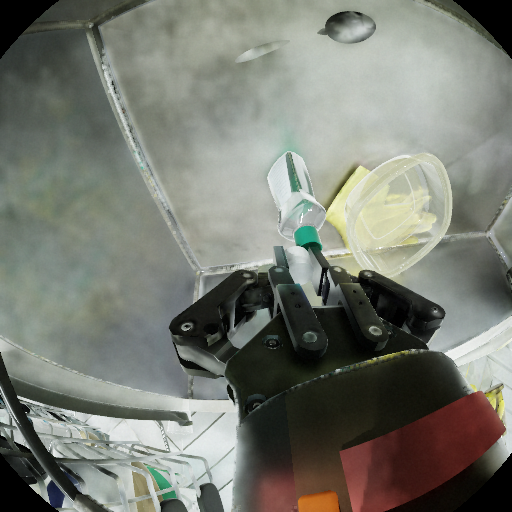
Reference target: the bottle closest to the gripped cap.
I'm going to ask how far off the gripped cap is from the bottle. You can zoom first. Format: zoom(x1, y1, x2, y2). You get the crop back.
zoom(230, 210, 340, 320)
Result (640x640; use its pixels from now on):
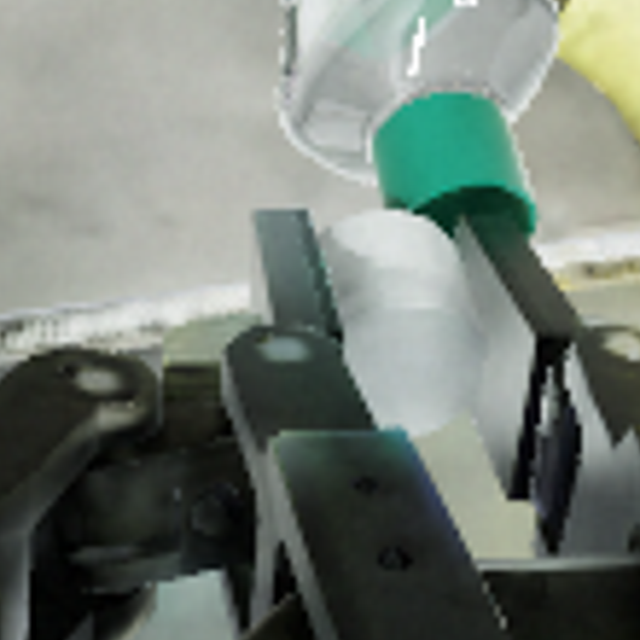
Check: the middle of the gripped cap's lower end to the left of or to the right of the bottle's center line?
Left
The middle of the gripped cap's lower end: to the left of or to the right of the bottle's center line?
Left
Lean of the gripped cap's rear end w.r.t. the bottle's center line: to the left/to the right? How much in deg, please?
2.0 deg right
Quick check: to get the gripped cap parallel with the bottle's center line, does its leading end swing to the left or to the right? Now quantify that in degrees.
2.0 deg right
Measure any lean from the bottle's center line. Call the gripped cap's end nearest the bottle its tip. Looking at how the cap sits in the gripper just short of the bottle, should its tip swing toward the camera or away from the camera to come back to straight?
Its tip should swing 13.0° toward the camera.
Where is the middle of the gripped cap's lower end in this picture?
(375, 280)
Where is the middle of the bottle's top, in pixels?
(465, 231)
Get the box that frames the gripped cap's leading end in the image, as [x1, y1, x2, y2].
[288, 210, 460, 345]
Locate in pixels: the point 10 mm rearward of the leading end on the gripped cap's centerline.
(387, 331)
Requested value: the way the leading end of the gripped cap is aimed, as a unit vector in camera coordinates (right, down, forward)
[-0.03, -0.63, 0.78]
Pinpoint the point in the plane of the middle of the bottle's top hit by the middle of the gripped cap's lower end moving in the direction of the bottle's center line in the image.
(368, 251)
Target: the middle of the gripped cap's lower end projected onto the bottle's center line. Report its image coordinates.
(473, 259)
